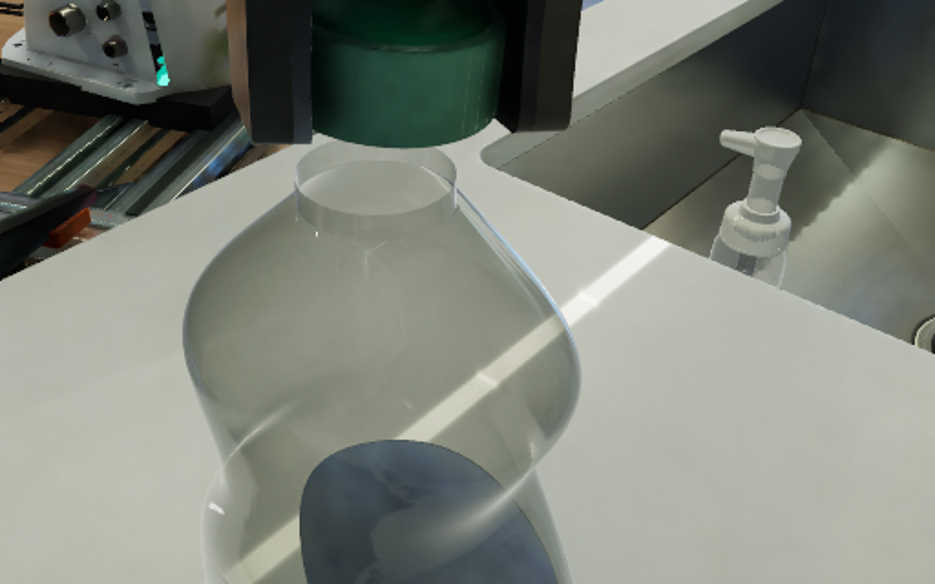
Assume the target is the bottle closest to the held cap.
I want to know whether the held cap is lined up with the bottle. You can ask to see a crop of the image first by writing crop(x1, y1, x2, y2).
crop(150, 0, 580, 430)
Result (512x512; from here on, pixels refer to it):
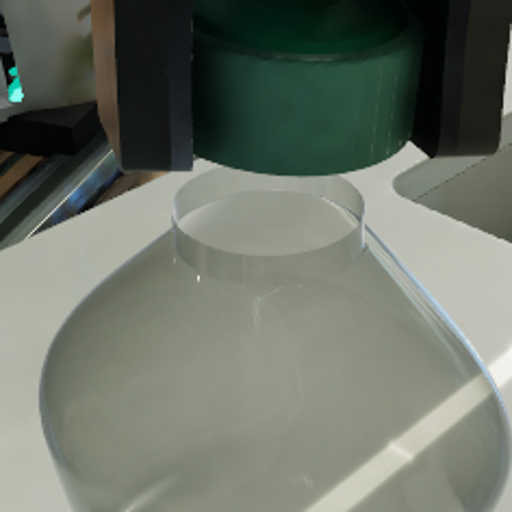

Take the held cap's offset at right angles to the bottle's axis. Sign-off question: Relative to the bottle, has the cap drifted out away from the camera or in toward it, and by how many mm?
In toward the camera, 2.5 mm

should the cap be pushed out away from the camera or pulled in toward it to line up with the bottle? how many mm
pushed out away from the camera, 2.5 mm

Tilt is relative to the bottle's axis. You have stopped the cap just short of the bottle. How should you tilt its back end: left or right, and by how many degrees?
Left, 4°

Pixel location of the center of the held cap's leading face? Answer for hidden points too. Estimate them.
(281, 113)

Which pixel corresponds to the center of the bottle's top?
(269, 235)

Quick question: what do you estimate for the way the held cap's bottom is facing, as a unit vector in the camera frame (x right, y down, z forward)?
[-0.11, 0.80, 0.59]

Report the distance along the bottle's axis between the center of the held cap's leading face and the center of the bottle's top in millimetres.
17.4 mm

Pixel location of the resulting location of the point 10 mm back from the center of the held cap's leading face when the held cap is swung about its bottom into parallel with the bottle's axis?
(280, 27)

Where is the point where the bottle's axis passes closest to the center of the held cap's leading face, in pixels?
(266, 103)

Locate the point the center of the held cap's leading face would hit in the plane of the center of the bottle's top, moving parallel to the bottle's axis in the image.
(283, 246)

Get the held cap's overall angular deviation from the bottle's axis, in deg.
4°
